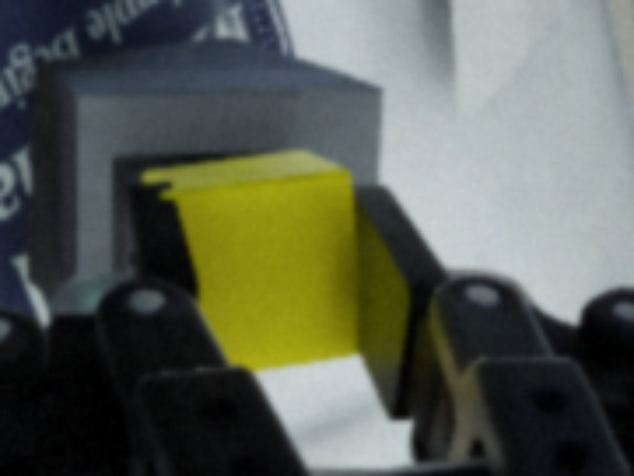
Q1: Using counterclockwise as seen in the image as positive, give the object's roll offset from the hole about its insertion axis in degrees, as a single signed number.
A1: 6.6

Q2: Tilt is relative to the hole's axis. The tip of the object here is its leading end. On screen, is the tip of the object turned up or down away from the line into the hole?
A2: down

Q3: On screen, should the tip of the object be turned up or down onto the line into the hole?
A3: up

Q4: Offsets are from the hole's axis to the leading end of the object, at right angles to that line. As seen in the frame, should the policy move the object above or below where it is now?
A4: Below

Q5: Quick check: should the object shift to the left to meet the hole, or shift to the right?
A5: It should shift to the left.

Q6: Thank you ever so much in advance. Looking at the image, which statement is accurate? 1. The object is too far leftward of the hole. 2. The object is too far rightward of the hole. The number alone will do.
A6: 2

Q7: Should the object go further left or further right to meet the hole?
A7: left

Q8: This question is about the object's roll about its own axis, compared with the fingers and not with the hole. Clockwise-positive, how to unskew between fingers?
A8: +6.8°

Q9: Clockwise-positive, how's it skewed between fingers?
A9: -6.8°

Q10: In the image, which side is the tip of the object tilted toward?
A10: Right
